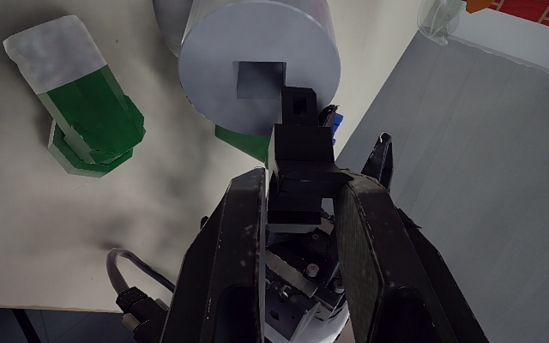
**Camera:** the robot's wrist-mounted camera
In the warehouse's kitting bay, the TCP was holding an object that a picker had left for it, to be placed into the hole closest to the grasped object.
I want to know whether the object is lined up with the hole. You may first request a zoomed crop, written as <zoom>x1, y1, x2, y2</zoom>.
<zoom>160, 30, 390, 260</zoom>
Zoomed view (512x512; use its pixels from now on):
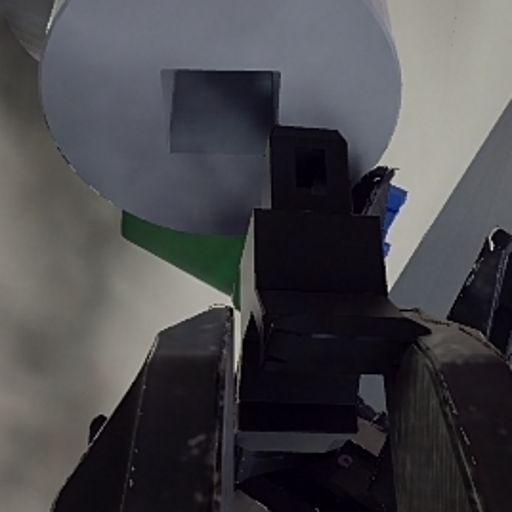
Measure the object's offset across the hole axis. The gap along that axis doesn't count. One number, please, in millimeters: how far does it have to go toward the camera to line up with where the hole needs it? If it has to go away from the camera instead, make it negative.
-2 mm
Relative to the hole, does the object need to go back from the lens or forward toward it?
Back from the lens, 2 mm.
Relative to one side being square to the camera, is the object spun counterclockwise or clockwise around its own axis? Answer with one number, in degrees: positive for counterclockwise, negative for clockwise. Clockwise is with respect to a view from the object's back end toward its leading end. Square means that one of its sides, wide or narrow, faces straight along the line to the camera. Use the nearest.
-13
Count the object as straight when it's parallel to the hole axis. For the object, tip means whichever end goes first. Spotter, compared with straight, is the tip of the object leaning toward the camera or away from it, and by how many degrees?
Toward the camera, 11°
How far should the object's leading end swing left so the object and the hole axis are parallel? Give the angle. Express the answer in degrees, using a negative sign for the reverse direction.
0
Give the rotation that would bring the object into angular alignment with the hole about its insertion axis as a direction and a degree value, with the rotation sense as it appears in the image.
anticlockwise 6 deg
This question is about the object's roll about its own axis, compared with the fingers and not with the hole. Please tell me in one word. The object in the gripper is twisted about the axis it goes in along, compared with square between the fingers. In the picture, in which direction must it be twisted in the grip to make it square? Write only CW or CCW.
CCW
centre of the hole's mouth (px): (221, 114)
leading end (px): (301, 142)
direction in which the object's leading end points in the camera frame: [-0.01, -0.90, 0.44]
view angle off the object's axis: 51°
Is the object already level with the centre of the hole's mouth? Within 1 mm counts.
no
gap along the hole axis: 10 mm
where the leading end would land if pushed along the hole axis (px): (299, 103)
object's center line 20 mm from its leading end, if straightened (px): (308, 235)
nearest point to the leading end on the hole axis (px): (220, 153)
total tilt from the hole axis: 11°
